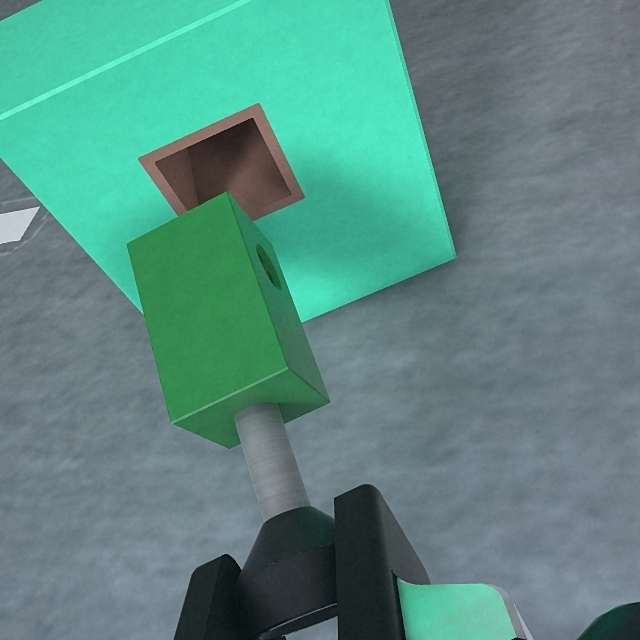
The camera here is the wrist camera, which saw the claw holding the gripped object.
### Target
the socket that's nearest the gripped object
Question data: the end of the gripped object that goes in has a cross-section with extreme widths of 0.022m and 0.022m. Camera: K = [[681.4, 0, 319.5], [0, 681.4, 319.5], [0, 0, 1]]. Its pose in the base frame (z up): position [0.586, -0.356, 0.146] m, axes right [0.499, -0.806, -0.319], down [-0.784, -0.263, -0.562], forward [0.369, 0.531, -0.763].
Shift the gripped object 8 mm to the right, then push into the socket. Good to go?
No. Swing the gripped object's back end 5° to the left and 12° toward the viewer, pivoting on its leading end. Turn it 4° clockwise, as seen from its back end. Then make that move, and guide it straight in.
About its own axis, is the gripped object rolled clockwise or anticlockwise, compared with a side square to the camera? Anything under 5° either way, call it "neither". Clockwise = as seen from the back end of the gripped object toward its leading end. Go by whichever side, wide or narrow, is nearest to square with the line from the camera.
Anticlockwise
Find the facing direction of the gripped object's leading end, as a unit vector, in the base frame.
[0.66, 0.72, 0.22]
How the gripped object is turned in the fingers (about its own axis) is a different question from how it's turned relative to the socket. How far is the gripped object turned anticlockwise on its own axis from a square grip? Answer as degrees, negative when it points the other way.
-1
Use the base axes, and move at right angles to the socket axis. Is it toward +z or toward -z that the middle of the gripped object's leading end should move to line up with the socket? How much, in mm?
-z, 2 mm
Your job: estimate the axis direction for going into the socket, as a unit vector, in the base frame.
[0.69, 0.72, 0.00]
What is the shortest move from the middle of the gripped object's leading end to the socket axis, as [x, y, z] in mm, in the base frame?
[5.2, -5.0, -2.3]
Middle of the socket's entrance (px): [226, 179]
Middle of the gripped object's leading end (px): [203, 243]
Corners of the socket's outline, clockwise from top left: [153, 162], [252, 117], [291, 194], [203, 234]
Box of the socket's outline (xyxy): [153, 117, 291, 234]
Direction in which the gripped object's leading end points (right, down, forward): [-0.32, -0.83, 0.46]
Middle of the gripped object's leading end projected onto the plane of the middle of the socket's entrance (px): [192, 185]
